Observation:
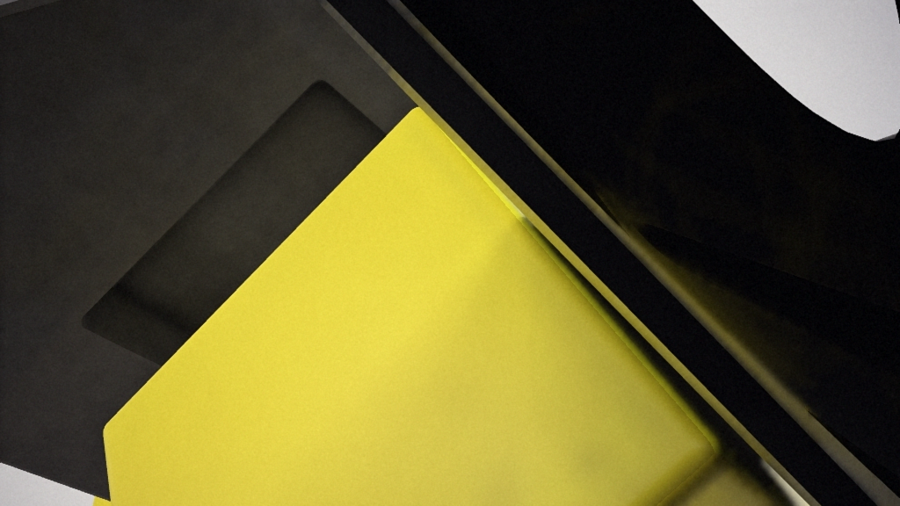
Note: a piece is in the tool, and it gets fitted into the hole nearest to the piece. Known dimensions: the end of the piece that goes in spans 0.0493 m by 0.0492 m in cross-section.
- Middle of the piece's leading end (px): (398, 360)
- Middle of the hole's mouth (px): (320, 288)
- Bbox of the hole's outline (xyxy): [74, 75, 529, 444]
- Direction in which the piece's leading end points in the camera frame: [-0.38, -0.54, 0.75]
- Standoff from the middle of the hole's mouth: 33.4 mm
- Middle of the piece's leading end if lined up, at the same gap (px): (374, 442)
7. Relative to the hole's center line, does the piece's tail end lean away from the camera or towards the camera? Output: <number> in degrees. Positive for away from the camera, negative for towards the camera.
-1
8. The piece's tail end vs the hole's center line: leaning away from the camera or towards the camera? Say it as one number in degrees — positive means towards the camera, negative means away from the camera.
1
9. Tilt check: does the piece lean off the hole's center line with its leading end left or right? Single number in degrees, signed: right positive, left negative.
-4
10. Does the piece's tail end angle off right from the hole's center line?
Yes
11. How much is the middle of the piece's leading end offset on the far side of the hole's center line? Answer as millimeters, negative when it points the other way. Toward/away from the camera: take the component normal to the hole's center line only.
-12.5
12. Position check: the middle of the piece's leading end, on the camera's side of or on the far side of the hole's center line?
Camera's side
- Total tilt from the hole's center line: 4 degrees
